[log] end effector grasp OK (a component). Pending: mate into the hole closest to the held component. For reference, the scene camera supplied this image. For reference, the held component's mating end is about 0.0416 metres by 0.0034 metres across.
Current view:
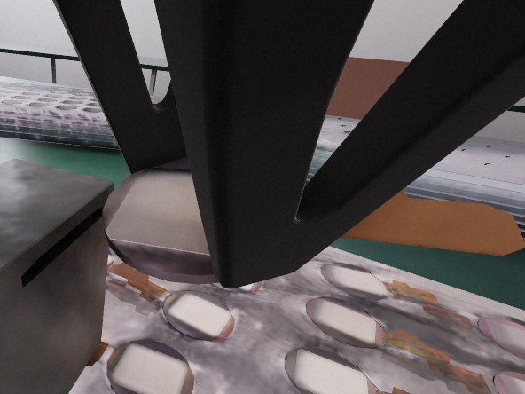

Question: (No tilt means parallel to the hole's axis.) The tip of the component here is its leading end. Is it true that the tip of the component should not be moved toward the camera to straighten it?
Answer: No

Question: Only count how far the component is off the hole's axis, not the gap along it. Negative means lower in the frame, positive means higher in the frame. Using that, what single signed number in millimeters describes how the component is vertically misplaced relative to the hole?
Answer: +11.6 mm

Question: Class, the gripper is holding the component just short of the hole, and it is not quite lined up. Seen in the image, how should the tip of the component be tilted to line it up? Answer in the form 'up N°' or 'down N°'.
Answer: up 9.1°

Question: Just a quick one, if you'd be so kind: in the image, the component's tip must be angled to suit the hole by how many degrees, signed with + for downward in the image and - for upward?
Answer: -9.1°

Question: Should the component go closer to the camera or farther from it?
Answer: Farther

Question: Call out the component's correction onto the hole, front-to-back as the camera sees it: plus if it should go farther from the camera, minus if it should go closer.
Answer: +2.2 mm

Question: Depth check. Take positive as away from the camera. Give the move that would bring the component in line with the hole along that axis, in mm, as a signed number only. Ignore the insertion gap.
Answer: +2.2

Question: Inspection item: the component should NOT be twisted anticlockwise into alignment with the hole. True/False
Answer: True
